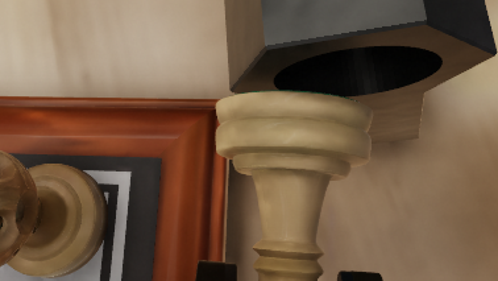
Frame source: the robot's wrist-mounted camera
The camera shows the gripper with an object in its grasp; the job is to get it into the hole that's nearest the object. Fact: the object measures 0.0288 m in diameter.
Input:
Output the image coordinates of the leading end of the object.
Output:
(293, 108)
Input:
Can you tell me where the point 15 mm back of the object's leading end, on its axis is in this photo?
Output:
(290, 191)
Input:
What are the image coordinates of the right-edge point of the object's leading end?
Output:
(373, 110)
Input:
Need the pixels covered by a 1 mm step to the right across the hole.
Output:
5.4
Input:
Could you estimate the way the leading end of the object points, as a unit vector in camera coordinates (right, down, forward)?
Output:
[0.07, -0.94, 0.32]
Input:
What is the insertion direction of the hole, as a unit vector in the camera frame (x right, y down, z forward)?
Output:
[-0.05, -0.93, 0.36]
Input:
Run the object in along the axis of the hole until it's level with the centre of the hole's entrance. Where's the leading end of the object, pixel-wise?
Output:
(289, 77)
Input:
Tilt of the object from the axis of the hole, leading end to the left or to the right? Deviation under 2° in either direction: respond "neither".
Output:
Right
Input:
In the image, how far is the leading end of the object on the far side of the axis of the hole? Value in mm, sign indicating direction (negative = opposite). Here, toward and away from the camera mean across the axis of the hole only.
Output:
-3.3
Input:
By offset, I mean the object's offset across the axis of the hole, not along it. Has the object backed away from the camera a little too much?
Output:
No
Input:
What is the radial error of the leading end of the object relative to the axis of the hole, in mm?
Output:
12.8
